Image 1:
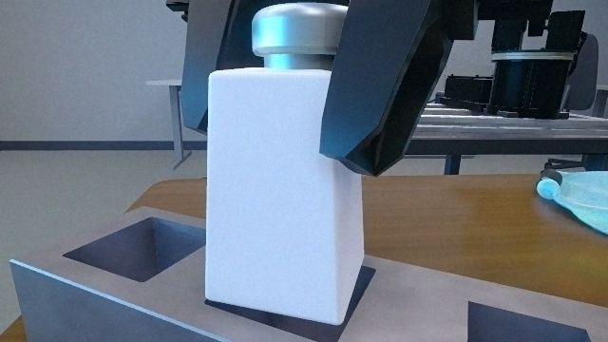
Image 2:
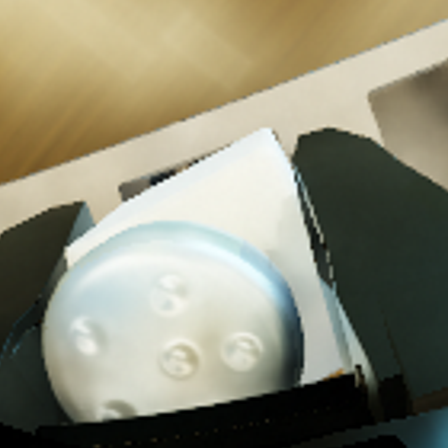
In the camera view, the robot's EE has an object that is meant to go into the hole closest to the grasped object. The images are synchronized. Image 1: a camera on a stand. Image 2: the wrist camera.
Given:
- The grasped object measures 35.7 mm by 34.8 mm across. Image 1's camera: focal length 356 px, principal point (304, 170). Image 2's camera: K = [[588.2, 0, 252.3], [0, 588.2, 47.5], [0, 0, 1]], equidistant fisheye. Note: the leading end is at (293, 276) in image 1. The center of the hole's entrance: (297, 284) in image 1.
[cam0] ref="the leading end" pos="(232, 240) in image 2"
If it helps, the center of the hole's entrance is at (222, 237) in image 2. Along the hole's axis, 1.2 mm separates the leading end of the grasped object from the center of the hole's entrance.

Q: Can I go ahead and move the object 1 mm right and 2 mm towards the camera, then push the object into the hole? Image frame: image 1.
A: No. Roll the object 8° clockwise, as seen from its tail end. Then make that move, and slide it straight in.

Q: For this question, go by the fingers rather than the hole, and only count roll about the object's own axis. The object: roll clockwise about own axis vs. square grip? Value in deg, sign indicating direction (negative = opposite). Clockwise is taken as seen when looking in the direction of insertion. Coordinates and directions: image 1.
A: -14
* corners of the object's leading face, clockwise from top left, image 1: (258, 242), (364, 257), (345, 329), (203, 301)
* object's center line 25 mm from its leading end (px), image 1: (293, 191)
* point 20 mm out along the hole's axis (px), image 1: (297, 217)
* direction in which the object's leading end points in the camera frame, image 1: [-0.01, 0.97, 0.25]
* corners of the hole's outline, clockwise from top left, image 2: (113, 185), (274, 127), (334, 283), (172, 339)
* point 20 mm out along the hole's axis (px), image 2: (215, 253)
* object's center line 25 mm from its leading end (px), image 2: (227, 265)
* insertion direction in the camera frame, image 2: [0.01, 0.18, 0.98]
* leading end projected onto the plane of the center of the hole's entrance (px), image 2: (232, 240)
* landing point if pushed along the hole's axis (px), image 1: (293, 280)

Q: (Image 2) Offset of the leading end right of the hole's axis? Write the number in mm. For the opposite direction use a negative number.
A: 2

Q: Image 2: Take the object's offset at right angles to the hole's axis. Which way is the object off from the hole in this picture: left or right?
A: right

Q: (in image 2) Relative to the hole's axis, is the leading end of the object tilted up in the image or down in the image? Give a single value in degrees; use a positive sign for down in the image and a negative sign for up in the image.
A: -1

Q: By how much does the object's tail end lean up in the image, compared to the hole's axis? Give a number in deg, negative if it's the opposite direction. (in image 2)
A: -1

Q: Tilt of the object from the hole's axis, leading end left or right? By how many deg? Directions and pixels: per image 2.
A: 1° left

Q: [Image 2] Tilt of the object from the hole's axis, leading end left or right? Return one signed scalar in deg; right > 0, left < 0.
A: -1
